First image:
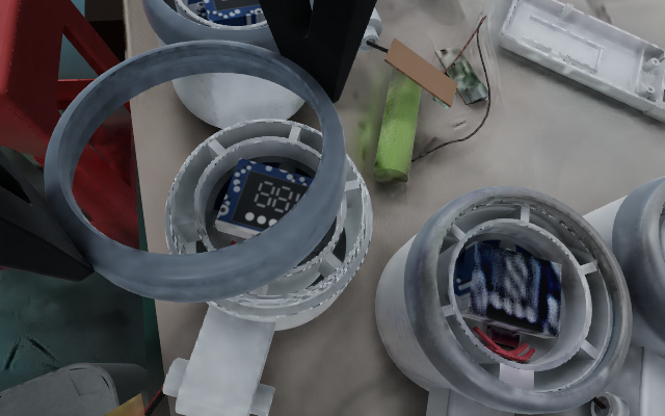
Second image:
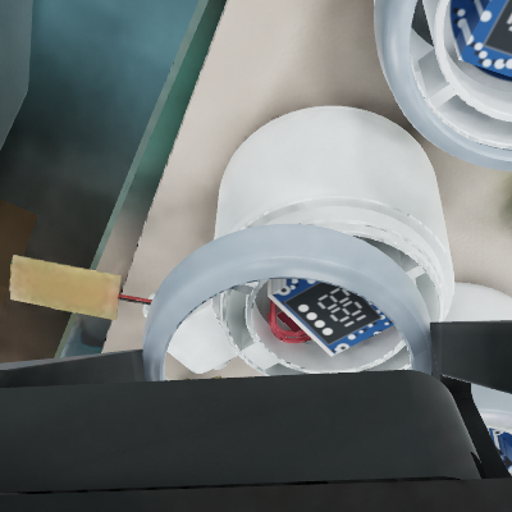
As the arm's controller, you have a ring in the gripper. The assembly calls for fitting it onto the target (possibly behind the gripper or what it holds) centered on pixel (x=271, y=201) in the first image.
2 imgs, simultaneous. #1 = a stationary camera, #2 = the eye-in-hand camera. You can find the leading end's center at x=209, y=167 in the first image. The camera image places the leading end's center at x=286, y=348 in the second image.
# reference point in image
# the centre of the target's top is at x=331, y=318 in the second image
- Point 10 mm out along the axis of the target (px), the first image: x=271, y=186
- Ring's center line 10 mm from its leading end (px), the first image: x=198, y=139
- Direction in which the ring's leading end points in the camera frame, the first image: [-0.04, 0.47, 0.88]
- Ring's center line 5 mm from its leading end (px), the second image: x=286, y=363
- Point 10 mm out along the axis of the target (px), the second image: x=333, y=350
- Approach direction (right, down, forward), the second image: [0.04, -0.70, 0.71]
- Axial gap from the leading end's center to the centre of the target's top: 17.8 mm
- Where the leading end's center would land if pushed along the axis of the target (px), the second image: x=287, y=291
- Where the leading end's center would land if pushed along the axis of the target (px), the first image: x=219, y=198

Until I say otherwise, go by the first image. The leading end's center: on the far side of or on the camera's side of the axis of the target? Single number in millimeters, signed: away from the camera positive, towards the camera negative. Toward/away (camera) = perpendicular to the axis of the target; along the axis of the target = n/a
3.2

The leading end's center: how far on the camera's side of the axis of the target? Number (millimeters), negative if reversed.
-3.2

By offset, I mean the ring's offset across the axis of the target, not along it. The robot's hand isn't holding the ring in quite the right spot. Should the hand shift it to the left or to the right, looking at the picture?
It should shift it to the right.

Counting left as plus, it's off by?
12.9 mm

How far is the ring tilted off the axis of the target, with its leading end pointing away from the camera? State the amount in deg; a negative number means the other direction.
-7.9

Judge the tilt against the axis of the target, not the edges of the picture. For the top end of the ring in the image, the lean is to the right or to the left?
left

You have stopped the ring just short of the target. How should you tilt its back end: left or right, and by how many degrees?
Right, 3.2°

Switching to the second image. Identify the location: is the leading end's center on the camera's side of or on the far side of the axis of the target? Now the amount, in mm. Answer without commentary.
Camera's side, 8.7 mm

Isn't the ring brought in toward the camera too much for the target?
Yes
